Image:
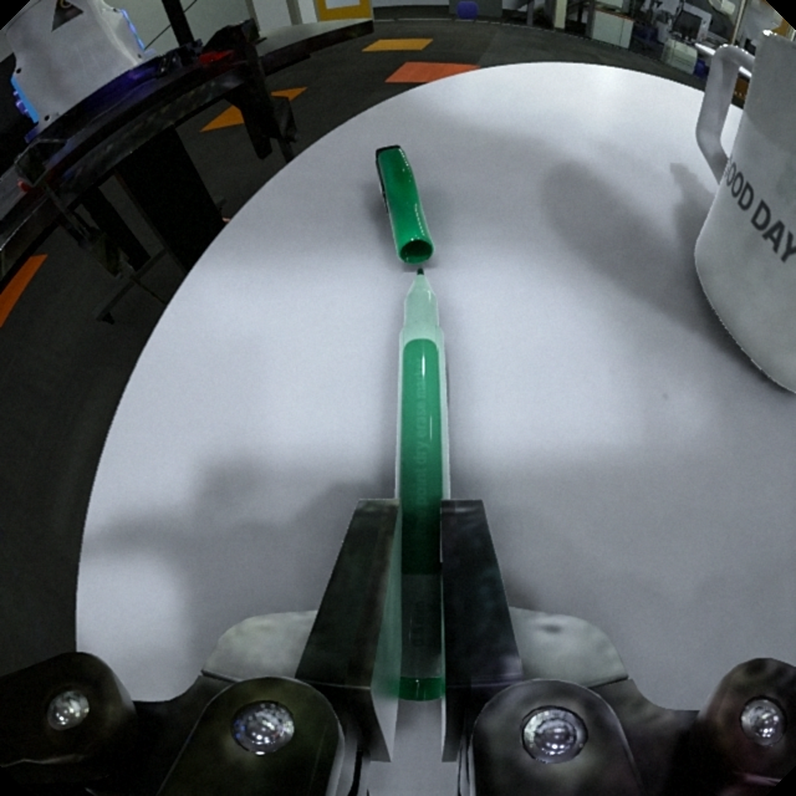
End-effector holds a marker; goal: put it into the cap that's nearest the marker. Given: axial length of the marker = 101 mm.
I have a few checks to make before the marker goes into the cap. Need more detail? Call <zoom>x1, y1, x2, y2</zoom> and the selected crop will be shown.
<zoom>340, 220, 480, 360</zoom>
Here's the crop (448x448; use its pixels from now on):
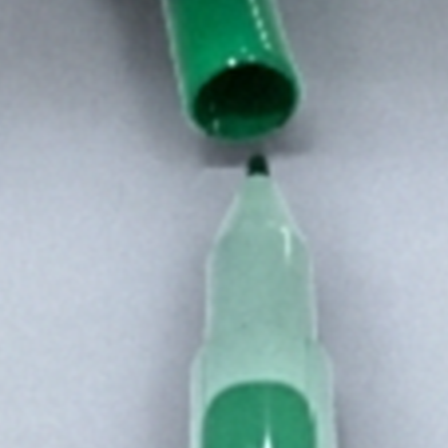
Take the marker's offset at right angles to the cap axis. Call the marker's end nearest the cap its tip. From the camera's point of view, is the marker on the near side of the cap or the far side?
The far side.
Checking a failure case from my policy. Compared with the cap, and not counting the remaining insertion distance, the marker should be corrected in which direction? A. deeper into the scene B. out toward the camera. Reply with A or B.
B
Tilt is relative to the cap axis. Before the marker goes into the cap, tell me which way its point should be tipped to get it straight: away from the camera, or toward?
Toward
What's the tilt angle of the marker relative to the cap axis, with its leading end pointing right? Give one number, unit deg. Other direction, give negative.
9
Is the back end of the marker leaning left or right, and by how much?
Left, 9°
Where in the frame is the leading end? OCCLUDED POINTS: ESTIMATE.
(257, 148)
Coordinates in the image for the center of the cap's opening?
(244, 101)
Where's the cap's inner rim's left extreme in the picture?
(194, 115)
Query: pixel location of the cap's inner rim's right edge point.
(294, 88)
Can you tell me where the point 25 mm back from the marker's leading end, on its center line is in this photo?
(261, 369)
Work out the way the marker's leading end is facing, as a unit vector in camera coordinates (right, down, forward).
[0.02, -0.87, 0.49]
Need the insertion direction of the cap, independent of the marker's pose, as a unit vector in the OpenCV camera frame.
[-0.16, -0.90, 0.40]
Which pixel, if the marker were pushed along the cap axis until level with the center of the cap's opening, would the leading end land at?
(250, 124)
